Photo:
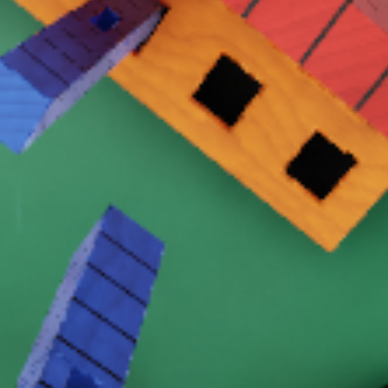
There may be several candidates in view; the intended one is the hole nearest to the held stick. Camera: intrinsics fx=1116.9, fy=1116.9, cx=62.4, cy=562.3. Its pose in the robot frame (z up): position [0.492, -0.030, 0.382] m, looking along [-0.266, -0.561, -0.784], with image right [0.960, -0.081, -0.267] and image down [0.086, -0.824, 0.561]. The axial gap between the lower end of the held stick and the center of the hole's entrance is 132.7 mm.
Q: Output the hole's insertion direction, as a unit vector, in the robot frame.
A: [0.00, 0.00, -1.00]

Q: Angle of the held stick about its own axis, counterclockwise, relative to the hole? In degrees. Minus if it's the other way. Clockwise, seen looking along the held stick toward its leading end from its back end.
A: -1

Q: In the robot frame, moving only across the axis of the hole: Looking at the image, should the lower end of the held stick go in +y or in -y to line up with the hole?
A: +y

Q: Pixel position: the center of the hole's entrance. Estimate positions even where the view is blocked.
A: (226, 91)

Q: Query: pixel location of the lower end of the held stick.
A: (119, 249)

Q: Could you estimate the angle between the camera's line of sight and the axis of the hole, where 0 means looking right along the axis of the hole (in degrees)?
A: 15°

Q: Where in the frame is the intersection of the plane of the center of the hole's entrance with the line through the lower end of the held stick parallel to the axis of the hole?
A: (220, 98)

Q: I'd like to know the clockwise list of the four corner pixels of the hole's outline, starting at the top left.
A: (221, 50), (265, 85), (230, 131), (188, 97)

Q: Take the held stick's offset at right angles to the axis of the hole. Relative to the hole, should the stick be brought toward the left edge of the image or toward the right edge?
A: It should be brought toward the right edge.

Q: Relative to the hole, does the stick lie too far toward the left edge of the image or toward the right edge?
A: It lies too far toward the left edge.

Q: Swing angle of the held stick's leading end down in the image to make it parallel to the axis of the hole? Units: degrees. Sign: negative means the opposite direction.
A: 4

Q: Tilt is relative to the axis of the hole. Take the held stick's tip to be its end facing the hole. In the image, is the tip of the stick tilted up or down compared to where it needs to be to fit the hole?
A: up

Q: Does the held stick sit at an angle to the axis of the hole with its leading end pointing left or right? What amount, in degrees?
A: Left, 4°

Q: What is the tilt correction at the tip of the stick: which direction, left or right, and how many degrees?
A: Right, 4°

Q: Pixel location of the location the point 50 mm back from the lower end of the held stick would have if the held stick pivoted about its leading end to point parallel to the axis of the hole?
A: (53, 348)
